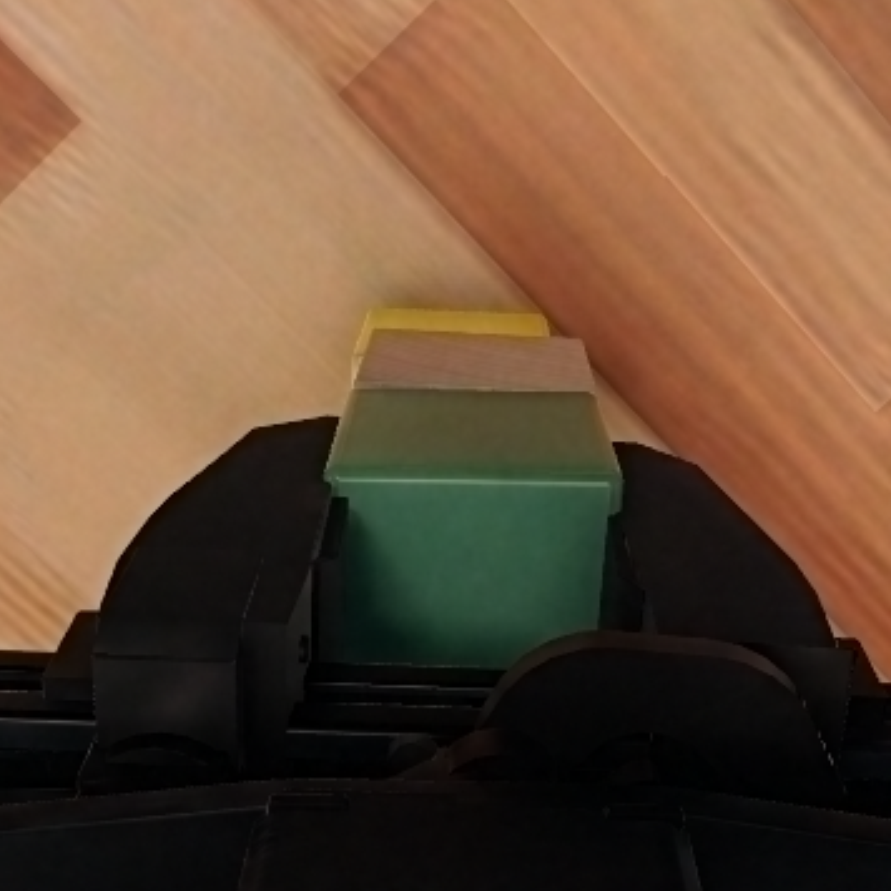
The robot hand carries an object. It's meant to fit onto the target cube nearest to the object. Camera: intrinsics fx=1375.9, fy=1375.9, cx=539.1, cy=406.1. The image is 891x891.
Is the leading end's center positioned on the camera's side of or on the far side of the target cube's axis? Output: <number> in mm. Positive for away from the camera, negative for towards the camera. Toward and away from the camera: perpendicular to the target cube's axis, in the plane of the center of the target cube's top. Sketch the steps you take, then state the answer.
Leading end at (471, 505), target cube at (470, 501)
Gap along the axis ≈ 8.2 mm
Pushed straight on, it lands at (471, 482)
Its miss has a component of 19.0 px towards the camera
Scale that way ≈ 7.63 px/mm
Offset = 19.0 / 7.63 = 2.5 mm
Answer: -2.5

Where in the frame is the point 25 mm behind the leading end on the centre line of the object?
(471, 597)

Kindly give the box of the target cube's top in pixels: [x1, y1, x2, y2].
[345, 381, 600, 613]

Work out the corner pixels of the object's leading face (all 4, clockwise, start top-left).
(346, 384), (599, 389), (588, 619), (349, 617)

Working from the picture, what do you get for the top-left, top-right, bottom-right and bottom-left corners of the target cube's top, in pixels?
(352, 381), (600, 394), (582, 613), (345, 603)

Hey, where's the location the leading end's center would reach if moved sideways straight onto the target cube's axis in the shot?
(470, 525)
